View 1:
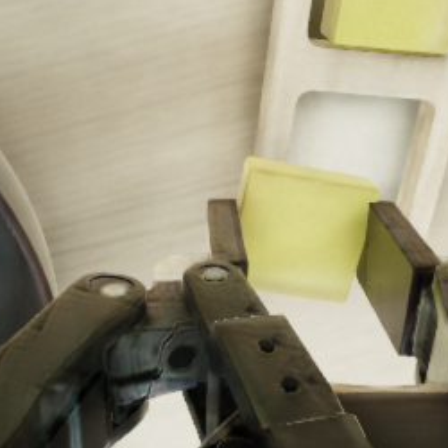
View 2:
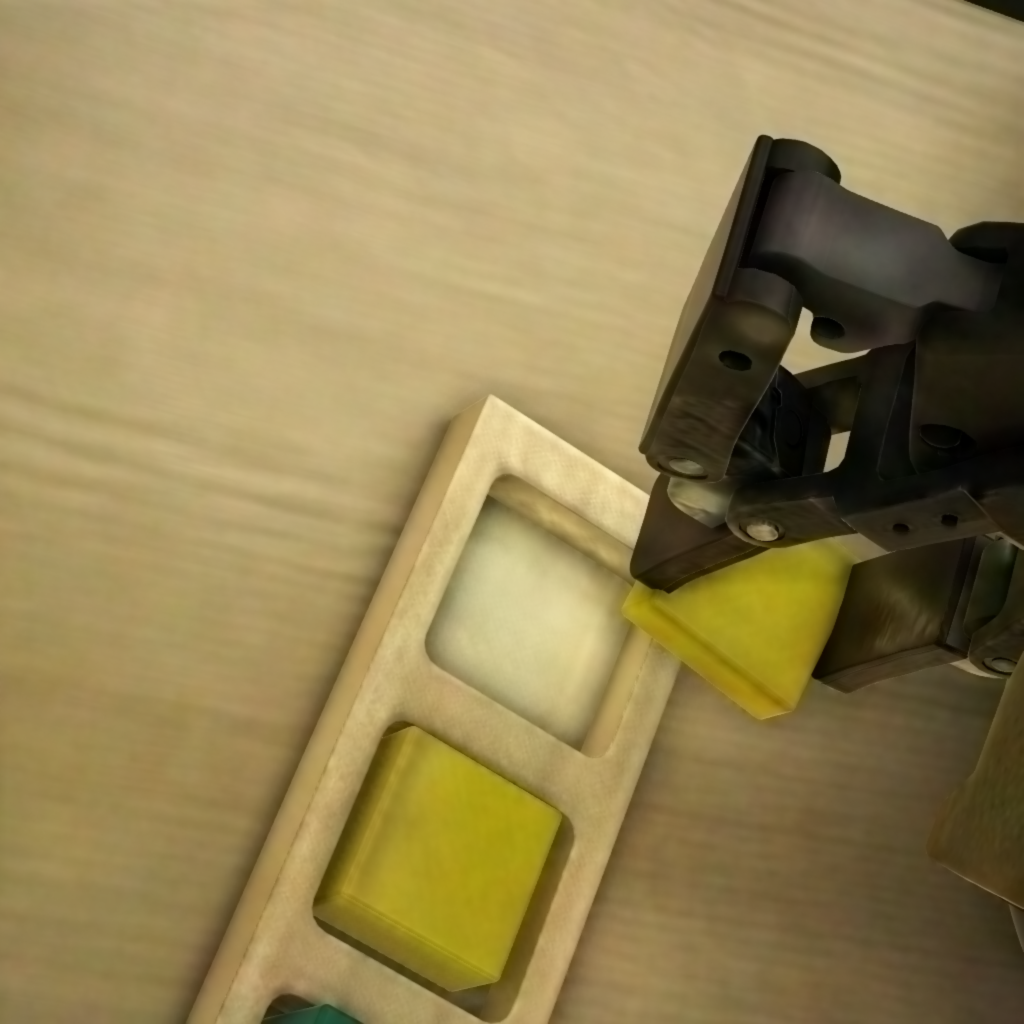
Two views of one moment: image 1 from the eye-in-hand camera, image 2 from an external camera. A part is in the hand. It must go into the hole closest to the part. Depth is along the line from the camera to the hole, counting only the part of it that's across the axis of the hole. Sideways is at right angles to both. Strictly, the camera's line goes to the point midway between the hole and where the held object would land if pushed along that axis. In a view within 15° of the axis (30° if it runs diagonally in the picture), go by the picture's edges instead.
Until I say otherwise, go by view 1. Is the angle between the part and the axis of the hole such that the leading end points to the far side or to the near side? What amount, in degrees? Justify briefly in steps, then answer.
Leading end at (293, 222)
10 mm back along its center line: (299, 239)
If it were straight, that would be at (300, 240)
The difference has a component of 1.3 px to the near side
At about 3.55 px/mm, that's 1.3 / 3.55 = 0.4 mm
Its rear end leans asin(0.4 / 10) = 2° that way, so its leading end points to the far side
So: Far side, 2°

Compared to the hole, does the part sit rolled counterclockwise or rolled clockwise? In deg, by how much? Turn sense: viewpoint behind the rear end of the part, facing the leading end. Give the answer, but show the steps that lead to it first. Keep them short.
Across its leading end, its midline runs from (232, 212) to (353, 232)
Matched to the hole, that would run from (231, 218) to (354, 227)
So it's rolled about 6° clockwise
So: Clockwise, 6°

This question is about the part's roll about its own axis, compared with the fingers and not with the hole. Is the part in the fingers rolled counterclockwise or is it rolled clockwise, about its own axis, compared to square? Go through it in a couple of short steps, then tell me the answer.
Across its leading end, its midline runs from (232, 212) to (353, 232)
Square in the fingers, that would run from (231, 222) to (355, 223)
So it's rolled about 10° clockwise
So: Clockwise

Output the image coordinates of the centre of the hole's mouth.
(354, 162)

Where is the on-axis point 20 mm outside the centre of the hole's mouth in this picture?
(374, 189)

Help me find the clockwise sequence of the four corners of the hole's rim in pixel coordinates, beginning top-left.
(297, 88), (438, 100), (406, 228), (276, 219)

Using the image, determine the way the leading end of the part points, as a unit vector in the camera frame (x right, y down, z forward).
[-0.03, -0.40, 0.92]

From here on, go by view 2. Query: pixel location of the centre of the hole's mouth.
(551, 614)

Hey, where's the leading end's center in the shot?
(726, 593)

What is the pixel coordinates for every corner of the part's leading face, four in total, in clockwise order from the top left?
(694, 465), (830, 575), (758, 723), (616, 613)

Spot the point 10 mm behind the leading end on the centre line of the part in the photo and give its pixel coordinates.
(759, 582)

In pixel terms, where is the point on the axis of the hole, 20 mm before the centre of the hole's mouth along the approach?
(610, 588)

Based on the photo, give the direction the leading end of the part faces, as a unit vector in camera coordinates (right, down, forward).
[-0.49, 0.22, 0.85]

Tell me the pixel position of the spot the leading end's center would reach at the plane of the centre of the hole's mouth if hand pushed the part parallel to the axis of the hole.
(660, 620)

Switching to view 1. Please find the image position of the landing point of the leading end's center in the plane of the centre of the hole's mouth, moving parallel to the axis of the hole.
(280, 190)
